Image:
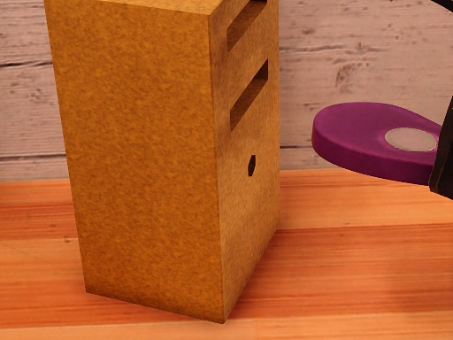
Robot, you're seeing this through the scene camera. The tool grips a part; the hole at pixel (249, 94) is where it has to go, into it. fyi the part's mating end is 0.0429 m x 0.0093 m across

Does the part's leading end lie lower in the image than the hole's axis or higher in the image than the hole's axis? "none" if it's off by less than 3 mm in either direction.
lower
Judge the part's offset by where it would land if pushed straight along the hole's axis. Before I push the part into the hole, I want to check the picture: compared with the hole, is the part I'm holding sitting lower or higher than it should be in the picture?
lower
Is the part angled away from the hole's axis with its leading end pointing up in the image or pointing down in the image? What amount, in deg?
up, 2.6°
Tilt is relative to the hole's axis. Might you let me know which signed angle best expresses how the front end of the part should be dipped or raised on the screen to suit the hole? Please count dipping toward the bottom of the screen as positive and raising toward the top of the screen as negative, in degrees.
+2.6°
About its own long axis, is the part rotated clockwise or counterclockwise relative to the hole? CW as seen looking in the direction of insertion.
clockwise
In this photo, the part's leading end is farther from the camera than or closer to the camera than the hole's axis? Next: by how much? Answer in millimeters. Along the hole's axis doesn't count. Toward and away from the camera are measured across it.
closer, 20 mm
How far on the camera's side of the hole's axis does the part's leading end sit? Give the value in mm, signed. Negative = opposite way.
20
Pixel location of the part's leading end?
[314, 124]
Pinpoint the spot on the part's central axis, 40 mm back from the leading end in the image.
[422, 147]
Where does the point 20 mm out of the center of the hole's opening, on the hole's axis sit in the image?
[298, 101]
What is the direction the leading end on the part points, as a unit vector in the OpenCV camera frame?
[-0.92, -0.22, 0.32]
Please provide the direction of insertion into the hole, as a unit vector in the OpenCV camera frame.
[-0.93, -0.17, 0.31]
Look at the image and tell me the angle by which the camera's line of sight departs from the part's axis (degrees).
75.8°
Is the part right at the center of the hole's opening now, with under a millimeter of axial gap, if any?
no
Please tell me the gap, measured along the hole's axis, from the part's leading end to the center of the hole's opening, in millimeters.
33 mm
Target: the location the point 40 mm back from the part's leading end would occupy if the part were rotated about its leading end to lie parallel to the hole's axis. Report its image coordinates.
[423, 142]
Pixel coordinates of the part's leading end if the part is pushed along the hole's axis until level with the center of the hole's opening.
[231, 110]
